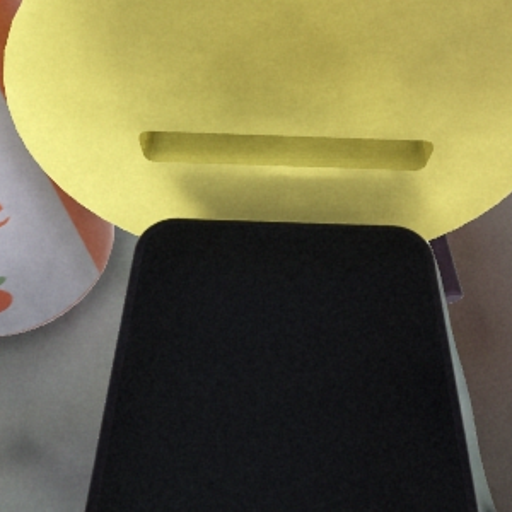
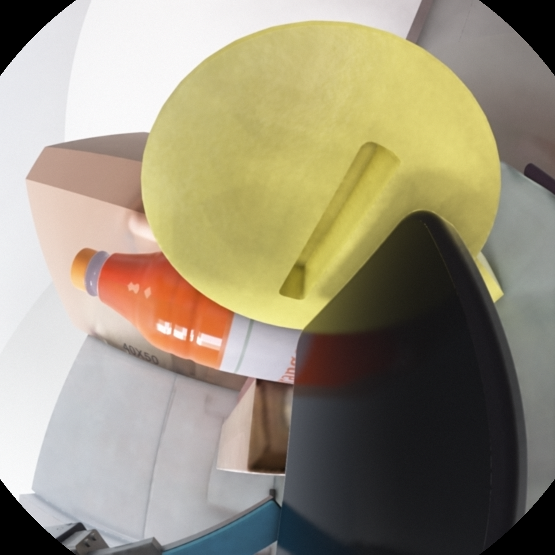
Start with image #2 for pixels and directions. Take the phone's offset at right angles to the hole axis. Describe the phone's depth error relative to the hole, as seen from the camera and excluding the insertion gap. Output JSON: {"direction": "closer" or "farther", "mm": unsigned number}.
{"direction": "farther", "mm": 5}
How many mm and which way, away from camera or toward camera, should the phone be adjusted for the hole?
5 mm toward the camera.
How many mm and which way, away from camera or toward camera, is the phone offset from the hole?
5 mm away from the camera.
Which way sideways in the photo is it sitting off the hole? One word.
right
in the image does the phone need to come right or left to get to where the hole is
left
